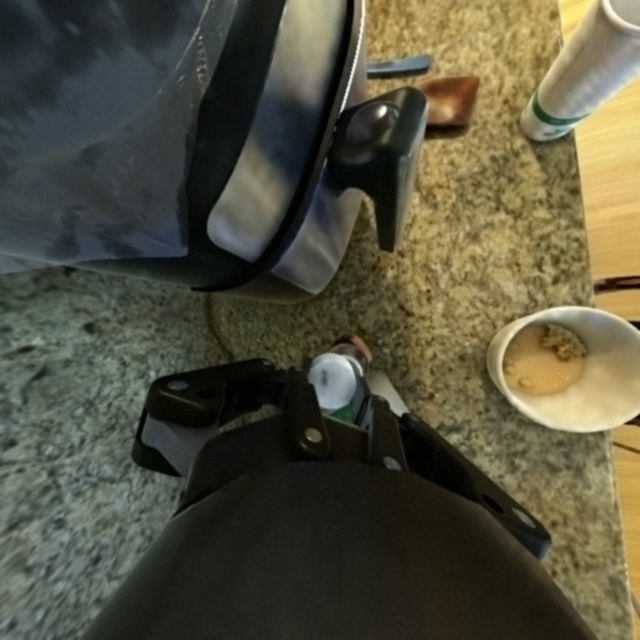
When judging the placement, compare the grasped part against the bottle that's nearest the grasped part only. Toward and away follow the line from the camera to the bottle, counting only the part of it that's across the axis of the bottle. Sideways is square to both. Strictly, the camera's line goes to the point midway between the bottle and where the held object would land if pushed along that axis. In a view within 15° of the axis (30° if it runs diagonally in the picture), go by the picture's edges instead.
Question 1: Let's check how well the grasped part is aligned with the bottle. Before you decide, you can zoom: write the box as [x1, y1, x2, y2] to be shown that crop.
[270, 310, 390, 430]
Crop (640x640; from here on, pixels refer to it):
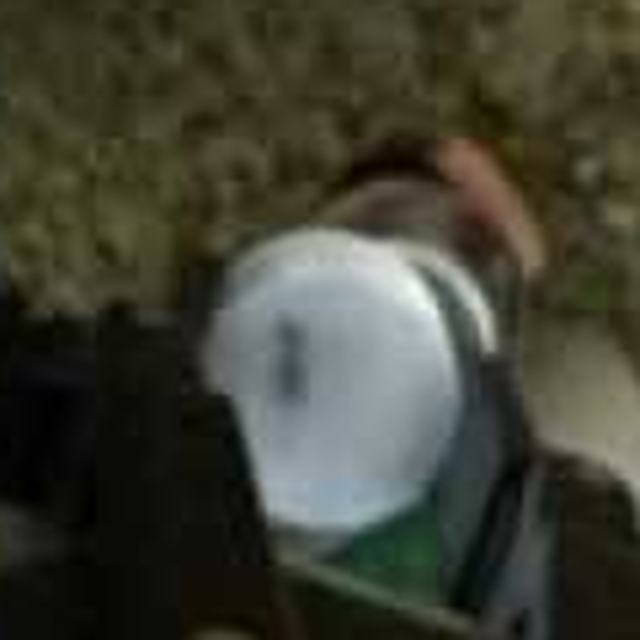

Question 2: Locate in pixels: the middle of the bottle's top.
(383, 362)

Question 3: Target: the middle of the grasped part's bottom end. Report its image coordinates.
(319, 353)

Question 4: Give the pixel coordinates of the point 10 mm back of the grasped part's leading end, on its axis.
(321, 377)

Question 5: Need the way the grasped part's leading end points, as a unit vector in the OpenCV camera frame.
[0.02, -0.06, 1.00]

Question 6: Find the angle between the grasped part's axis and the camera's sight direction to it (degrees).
20°

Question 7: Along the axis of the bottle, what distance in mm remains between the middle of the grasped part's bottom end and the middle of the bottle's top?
Can't tell exactly at this size: about 4 to 23 mm. A closer look would settle it.

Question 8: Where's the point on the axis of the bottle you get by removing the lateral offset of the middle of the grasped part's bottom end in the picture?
(375, 380)

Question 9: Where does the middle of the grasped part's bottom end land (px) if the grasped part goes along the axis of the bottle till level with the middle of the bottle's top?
(330, 337)

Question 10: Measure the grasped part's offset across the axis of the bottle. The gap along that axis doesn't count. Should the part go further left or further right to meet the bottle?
right

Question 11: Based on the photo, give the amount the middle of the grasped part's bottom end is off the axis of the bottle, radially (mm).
9.8 mm
